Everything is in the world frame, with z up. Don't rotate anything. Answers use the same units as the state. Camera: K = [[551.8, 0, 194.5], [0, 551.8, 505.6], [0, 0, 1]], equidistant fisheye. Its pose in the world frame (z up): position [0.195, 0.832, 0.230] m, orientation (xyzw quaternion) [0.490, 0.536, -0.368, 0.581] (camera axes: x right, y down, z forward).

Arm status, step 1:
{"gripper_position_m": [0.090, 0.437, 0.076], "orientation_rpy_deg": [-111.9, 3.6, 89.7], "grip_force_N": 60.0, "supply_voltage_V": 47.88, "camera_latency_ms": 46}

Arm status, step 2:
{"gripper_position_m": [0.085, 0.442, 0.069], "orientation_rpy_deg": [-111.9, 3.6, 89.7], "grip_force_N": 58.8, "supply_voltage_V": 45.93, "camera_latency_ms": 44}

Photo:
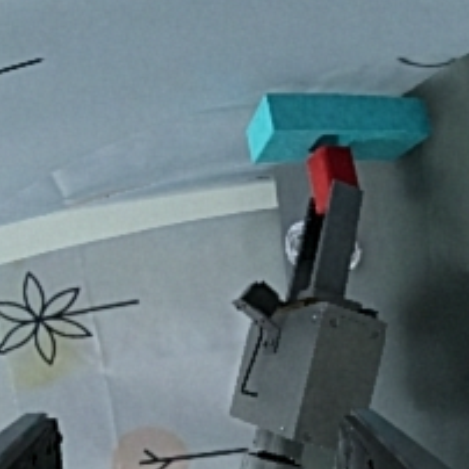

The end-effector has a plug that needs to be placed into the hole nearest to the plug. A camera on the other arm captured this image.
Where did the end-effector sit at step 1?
[0.090, 0.437, 0.076]

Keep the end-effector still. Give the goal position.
[0.085, 0.442, 0.069]
